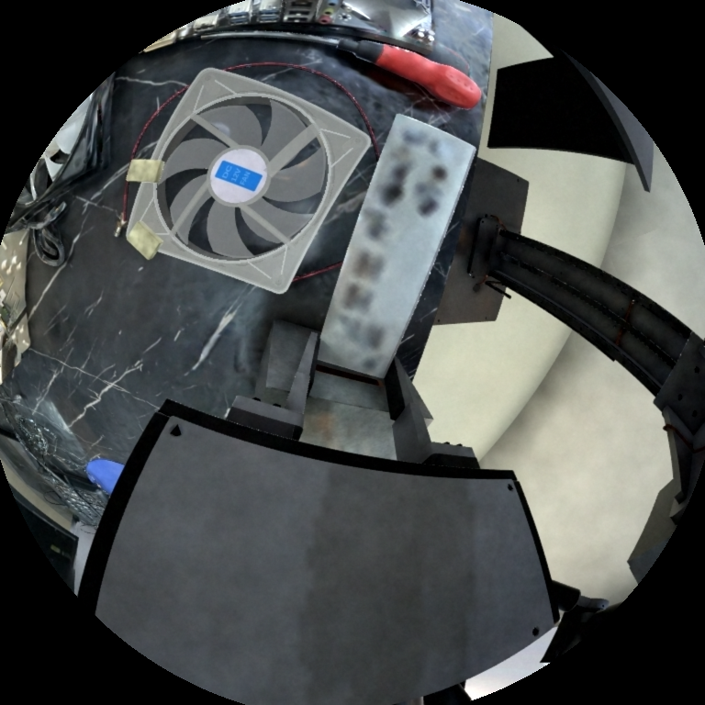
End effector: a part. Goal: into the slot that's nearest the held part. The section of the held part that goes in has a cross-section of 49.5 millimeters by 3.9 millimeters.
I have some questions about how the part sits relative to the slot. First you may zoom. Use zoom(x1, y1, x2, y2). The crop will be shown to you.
zoom(240, 50, 610, 420)
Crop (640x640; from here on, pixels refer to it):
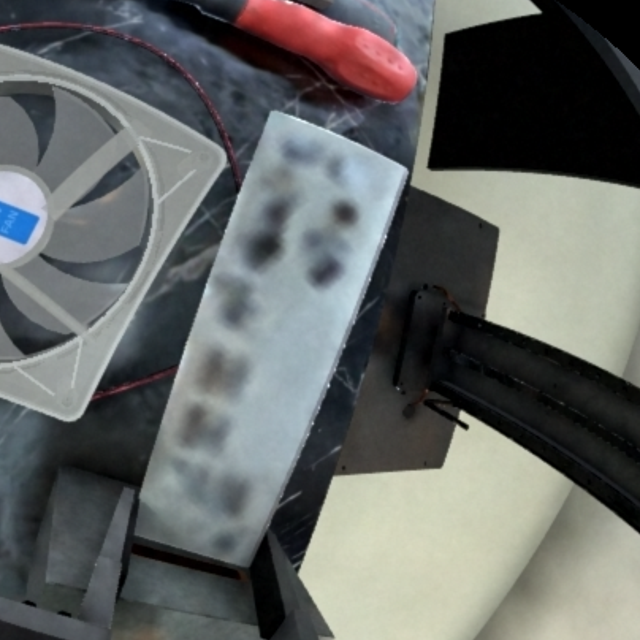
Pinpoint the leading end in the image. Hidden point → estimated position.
[190, 550]
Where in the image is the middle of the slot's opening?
[183, 561]
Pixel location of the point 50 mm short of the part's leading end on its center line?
[235, 429]
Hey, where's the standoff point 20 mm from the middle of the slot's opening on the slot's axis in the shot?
[205, 521]
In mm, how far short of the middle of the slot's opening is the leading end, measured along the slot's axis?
6.7 mm
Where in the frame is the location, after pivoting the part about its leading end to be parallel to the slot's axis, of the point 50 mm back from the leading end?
[250, 436]
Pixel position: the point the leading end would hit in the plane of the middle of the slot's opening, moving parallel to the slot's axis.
[183, 563]
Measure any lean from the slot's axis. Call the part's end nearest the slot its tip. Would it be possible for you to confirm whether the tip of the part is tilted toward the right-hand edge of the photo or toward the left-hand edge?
It is tilted toward the right-hand edge.
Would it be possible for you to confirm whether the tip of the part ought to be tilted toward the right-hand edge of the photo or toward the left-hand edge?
It ought to be tilted toward the left-hand edge.
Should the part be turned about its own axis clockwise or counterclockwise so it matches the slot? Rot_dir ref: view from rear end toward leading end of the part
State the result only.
counterclockwise
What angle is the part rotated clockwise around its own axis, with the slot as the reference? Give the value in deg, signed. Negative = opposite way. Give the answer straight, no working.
+14.9
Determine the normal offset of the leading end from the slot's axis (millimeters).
1.6 mm
